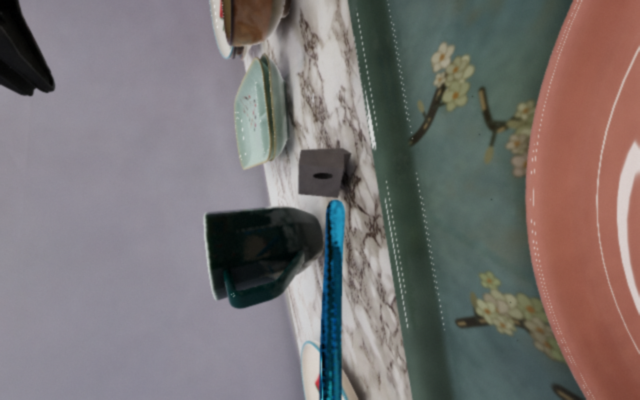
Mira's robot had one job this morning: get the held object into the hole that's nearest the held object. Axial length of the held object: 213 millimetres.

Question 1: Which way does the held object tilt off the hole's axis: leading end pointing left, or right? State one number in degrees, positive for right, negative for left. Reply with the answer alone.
0

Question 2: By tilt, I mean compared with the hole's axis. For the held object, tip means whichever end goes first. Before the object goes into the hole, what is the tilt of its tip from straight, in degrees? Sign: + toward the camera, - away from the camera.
-9°

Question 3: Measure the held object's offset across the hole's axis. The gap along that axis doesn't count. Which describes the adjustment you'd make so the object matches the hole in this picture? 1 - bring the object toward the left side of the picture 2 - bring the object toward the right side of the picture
1

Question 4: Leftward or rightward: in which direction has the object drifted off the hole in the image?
Rightward
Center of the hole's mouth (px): (323,176)
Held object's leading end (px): (335,200)
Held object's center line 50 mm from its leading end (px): (335,264)
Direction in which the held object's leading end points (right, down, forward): [0.06, -0.65, 0.76]
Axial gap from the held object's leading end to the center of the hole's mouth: 24.1 mm
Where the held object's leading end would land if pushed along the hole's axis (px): (336,175)
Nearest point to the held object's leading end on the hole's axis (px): (321,200)
